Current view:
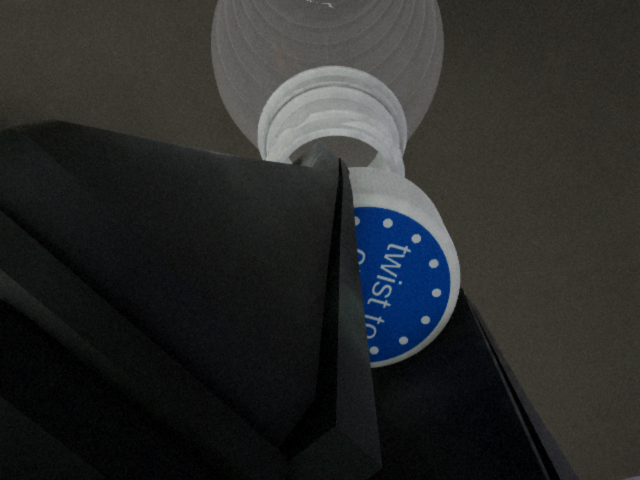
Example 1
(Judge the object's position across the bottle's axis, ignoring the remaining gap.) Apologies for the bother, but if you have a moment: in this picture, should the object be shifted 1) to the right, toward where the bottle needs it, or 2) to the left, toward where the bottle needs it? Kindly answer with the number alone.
2
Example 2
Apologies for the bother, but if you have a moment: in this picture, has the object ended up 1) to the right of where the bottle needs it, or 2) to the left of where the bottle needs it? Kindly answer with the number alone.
1
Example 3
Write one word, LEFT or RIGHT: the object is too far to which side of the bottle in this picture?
RIGHT
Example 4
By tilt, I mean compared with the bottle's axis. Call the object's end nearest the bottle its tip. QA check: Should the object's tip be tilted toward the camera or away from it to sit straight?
The tip should be tilted 15.8° toward the camera.
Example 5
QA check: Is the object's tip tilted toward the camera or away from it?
The tip is tilted 15.8° away from the camera.
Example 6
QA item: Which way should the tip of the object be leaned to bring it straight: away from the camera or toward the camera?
The tip should be leaned 15.8° toward the camera.
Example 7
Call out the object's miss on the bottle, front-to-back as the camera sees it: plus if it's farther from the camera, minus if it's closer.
+4 mm
